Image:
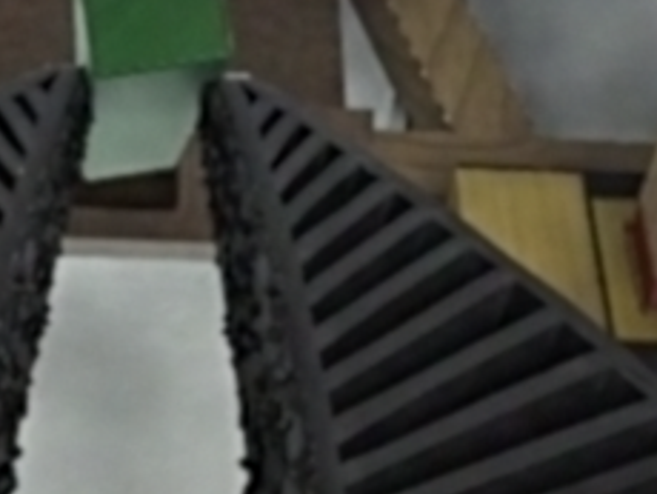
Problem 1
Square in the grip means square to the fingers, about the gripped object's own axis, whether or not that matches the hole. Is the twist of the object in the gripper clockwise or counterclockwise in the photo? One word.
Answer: counterclockwise

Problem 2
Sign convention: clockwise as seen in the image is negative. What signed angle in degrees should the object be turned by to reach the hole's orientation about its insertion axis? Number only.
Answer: -11

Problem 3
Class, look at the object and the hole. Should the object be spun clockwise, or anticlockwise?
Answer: clockwise

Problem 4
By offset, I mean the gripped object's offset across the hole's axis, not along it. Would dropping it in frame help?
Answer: No
